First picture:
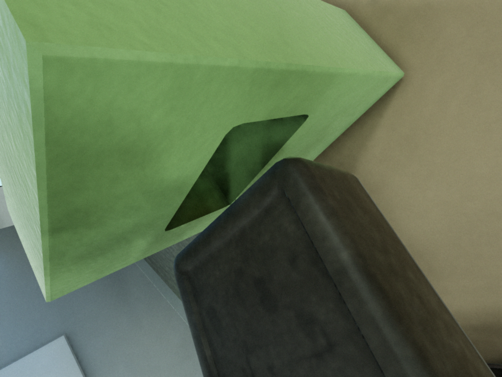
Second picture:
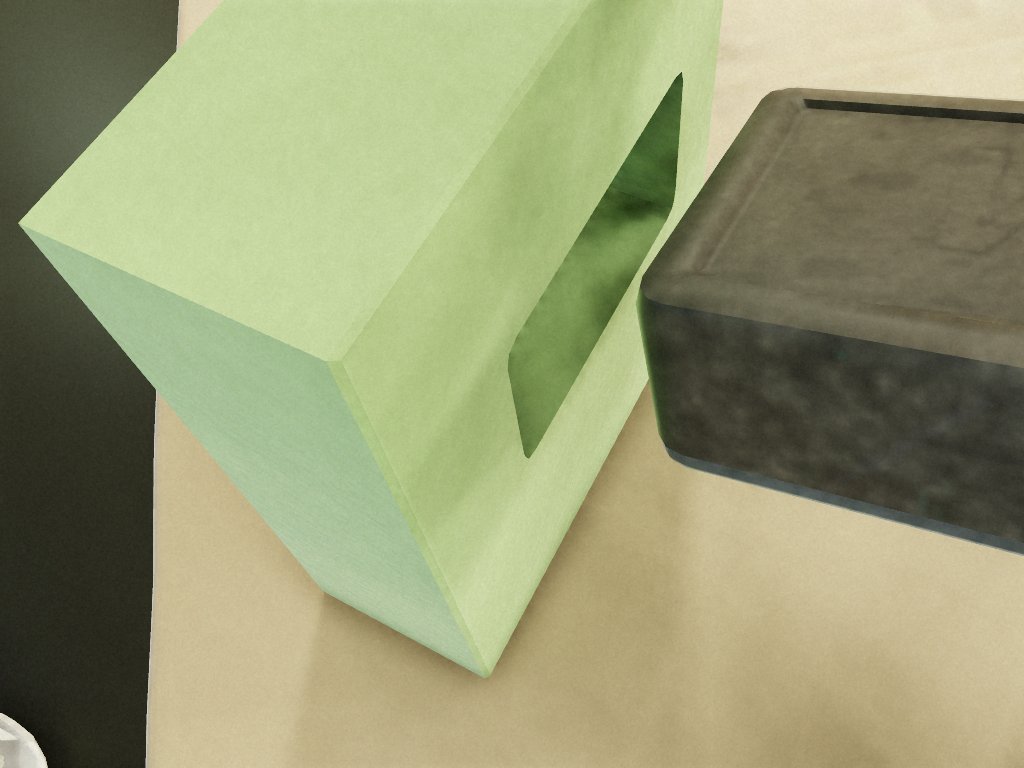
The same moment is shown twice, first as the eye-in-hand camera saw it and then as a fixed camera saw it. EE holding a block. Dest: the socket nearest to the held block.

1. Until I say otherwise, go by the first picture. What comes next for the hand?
Tilt the block's rear end 8 deg to the right and 12 deg away from the viewer, pivoting on its leading end. Roll it 12 deg anticlockwise, as seen from its rear end. Move the block 6 mm away from the viewer. Then guide it straight in.
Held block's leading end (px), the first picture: [255, 213]
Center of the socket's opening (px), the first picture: [230, 178]
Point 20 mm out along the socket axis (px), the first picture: [266, 232]
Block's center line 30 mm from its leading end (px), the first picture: [306, 323]
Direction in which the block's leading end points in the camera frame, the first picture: [-0.39, -0.82, 0.43]
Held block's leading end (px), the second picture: [710, 264]
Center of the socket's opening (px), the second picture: [603, 268]
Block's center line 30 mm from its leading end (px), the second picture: [939, 298]
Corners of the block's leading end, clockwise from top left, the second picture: [764, 85], [772, 246], [652, 454], [624, 289]
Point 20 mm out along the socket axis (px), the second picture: [734, 317]
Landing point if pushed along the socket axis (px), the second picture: [617, 230]
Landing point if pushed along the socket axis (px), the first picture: [228, 172]
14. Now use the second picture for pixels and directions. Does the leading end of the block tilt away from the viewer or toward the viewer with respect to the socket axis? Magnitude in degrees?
Away, 10 deg
